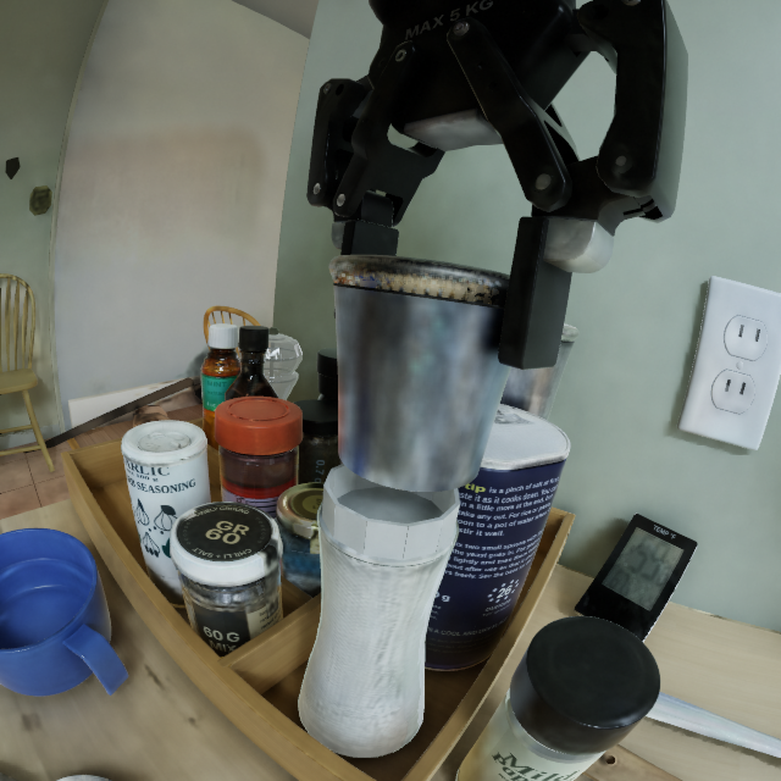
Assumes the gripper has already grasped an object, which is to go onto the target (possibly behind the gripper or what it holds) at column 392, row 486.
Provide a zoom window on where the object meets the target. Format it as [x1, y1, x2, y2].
[190, 230, 590, 630]
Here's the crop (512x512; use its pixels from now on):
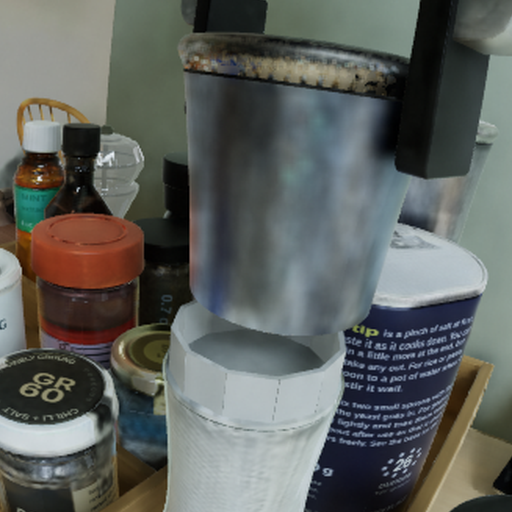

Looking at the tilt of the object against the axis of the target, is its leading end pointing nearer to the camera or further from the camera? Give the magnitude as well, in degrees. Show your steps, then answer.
If it were straight, the object would be seen about 65° from end-on
It's seen about 66° from end-on
Its top leans 66 - 65 = 1° further from the camera, so its leading end points nearer to the camera
Answer: Nearer, 1°

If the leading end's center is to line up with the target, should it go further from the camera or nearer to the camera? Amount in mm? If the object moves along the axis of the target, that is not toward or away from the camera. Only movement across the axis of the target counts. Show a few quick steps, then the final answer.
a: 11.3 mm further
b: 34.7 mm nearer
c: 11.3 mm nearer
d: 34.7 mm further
Leading end at [280, 291], target at [259, 328]
Gap along the axis ≈ 5.8 mm
Pushed straight on, it lands at [277, 310]
Its miss has a component of 20.5 px further from the camera
Scale that way ≈ 1.82 px/mm
Offset = 20.5 / 1.82 = 11.3 mm
Answer: c

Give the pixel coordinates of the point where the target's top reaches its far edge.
[266, 291]

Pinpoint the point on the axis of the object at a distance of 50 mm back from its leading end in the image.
[308, 101]

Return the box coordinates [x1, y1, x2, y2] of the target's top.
[172, 290, 345, 378]

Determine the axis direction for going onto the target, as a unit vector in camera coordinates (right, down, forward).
[-0.11, 0.95, 0.28]

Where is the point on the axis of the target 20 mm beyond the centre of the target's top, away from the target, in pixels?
[269, 255]

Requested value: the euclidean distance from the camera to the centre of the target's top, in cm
13.1 cm

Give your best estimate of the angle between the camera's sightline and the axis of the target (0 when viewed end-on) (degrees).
60°

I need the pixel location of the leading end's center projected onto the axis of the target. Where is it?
[262, 308]
